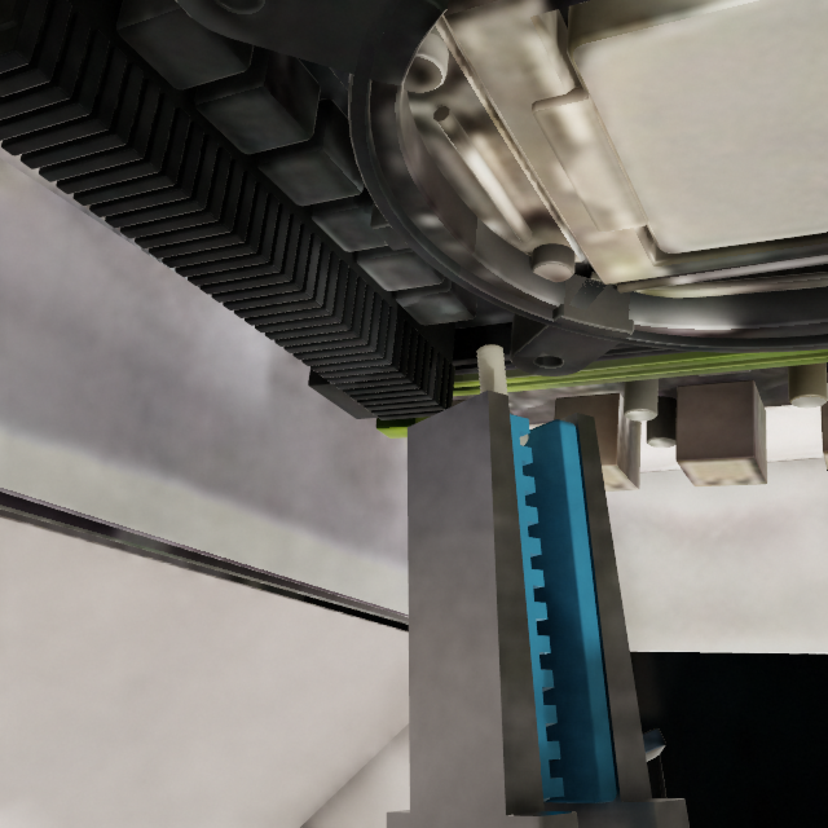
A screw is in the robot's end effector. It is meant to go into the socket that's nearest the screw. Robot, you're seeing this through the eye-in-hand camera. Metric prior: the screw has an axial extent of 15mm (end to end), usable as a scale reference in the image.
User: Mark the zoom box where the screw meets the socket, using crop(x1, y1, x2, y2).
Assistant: crop(380, 240, 590, 450)
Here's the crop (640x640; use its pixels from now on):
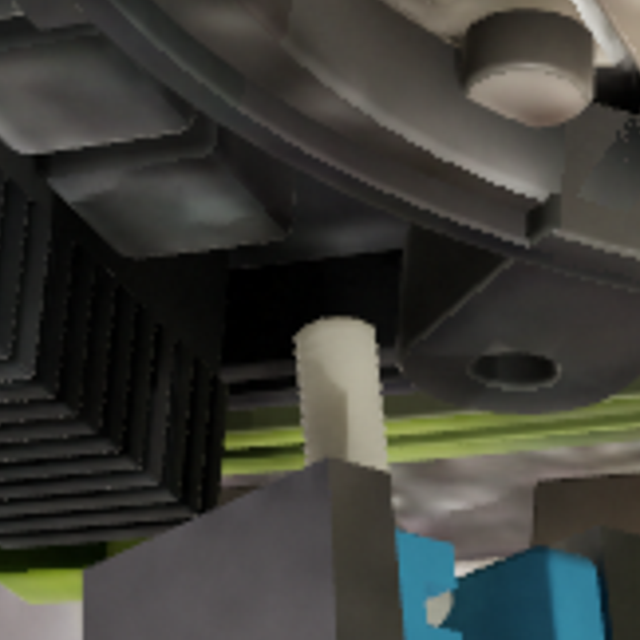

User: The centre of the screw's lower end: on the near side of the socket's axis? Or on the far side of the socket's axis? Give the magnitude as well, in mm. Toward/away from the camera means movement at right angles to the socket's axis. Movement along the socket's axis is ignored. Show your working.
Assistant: Leading end at (333, 328), socket at (514, 371)
Gap along the axis ≈ 1.9 mm
Pushed straight in, it lands at (336, 292)
Its miss has a component of 69.1 px to the near side
Scale that way ≈ 8.43 px/mm
Offset = 69.1 / 8.43 = 8.2 mm
So: 8.2 mm to the near side
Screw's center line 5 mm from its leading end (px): (343, 425)
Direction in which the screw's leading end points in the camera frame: [-0.06, -0.94, 0.35]
